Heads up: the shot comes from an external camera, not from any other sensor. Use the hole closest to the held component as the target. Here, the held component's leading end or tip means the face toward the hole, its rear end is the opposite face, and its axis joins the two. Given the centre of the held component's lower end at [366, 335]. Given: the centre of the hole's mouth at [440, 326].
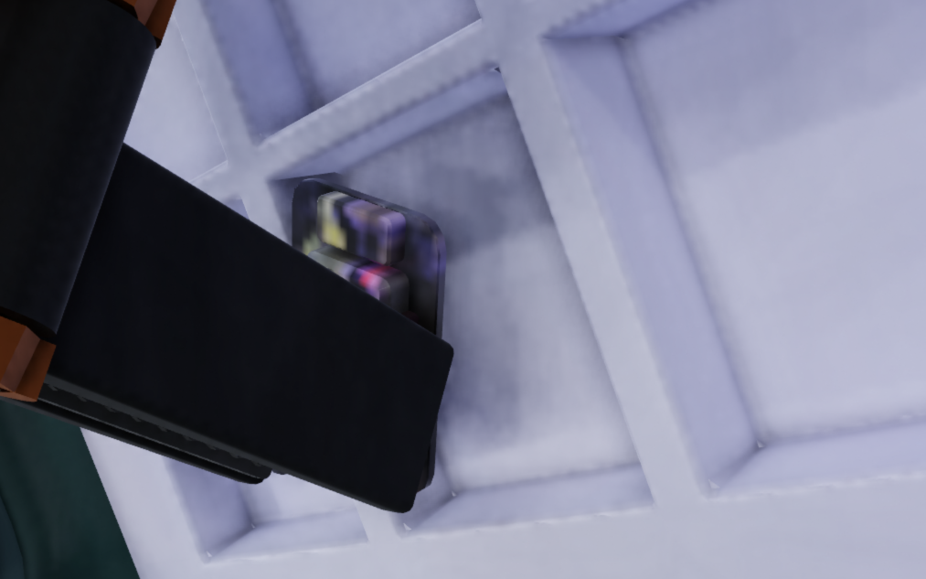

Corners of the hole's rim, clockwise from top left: [264, 179], [495, 60], [654, 505], [397, 538]
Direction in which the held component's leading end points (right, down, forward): [0.65, -0.29, 0.70]
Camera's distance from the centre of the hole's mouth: 16.2 cm
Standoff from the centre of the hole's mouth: 0.40 cm
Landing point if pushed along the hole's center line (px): [386, 327]

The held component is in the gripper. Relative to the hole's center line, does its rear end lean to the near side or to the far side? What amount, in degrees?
1° to the near side

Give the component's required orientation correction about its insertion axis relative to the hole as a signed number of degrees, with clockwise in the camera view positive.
-31°

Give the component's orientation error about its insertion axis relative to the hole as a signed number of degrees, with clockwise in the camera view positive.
31°

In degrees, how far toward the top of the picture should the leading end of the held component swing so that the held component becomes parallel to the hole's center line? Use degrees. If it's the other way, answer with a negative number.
-1

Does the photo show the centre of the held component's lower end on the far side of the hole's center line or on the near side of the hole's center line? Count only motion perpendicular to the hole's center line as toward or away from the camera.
Far side

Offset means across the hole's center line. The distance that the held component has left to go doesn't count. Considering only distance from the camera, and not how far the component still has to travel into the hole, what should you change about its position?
Move it closer to the camera
